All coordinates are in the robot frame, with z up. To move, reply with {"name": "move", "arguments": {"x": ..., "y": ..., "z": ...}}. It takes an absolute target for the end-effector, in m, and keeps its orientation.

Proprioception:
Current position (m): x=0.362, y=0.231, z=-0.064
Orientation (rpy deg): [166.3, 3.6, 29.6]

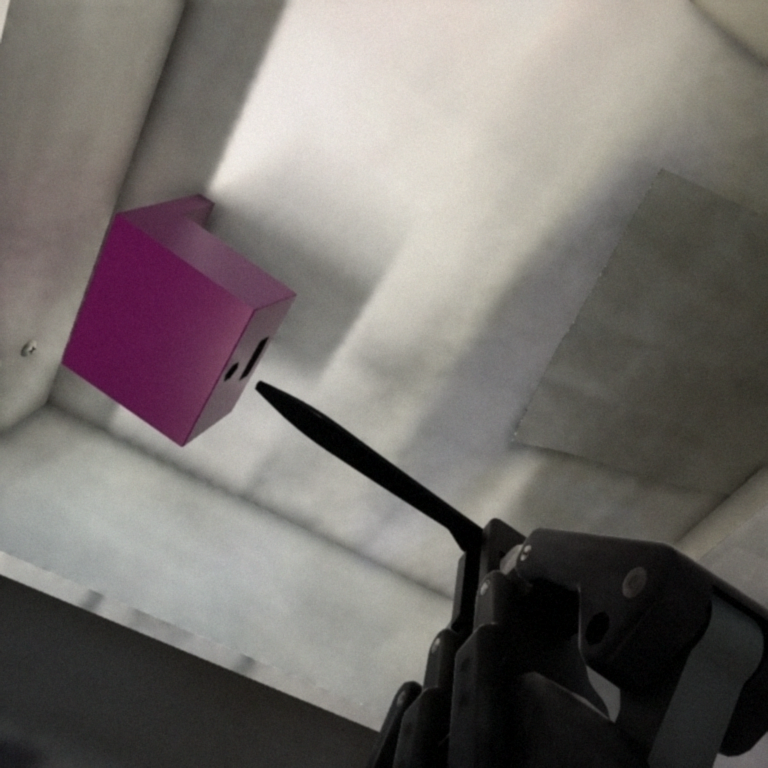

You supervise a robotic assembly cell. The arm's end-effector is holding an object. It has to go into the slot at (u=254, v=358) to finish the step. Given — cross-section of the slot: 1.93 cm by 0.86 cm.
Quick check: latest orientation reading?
[166.3, 3.6, 29.6]
